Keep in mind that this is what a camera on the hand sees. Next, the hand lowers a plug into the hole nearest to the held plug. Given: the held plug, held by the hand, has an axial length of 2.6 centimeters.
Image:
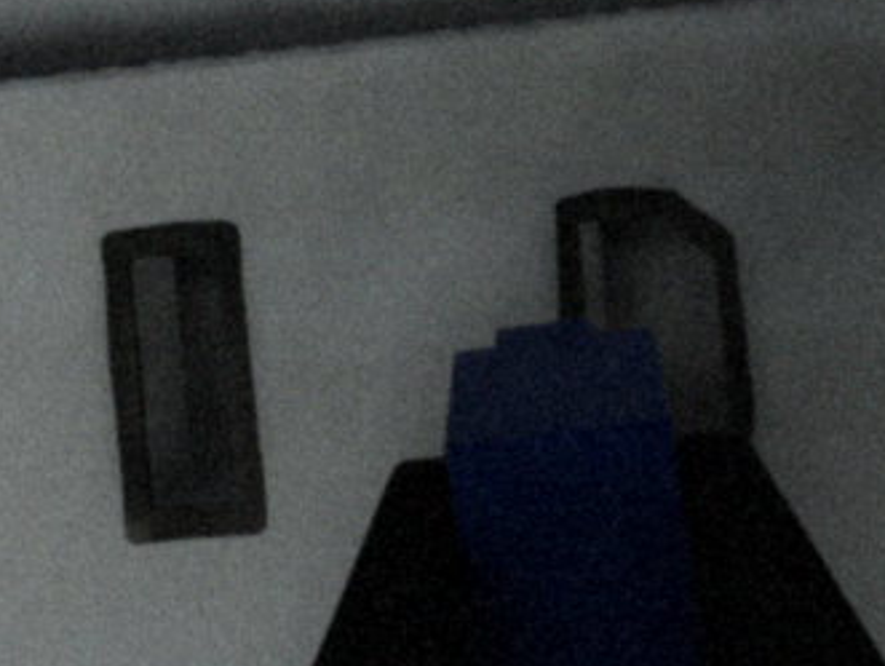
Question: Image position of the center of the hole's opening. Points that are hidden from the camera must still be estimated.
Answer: [650, 341]

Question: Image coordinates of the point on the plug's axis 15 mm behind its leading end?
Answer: [577, 528]

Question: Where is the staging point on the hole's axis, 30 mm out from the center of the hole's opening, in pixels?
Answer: [587, 388]

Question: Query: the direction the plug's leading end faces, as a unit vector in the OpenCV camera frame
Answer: [0.04, -0.23, 0.97]

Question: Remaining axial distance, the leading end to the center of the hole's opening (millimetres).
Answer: Unclear when looking along the axis: probably 10 to 26 mm. A side view would settle it.

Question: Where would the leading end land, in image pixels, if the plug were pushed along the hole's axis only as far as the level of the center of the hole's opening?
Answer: [601, 412]

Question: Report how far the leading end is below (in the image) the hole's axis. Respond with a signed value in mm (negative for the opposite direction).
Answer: 5.4

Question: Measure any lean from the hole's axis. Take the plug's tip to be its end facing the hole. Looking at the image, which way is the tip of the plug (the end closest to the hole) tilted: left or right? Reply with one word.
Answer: left

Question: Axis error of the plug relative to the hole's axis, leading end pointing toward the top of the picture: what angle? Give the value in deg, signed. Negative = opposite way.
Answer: 13

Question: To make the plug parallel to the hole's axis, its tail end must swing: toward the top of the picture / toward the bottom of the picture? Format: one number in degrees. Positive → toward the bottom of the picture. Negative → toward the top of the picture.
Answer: -13
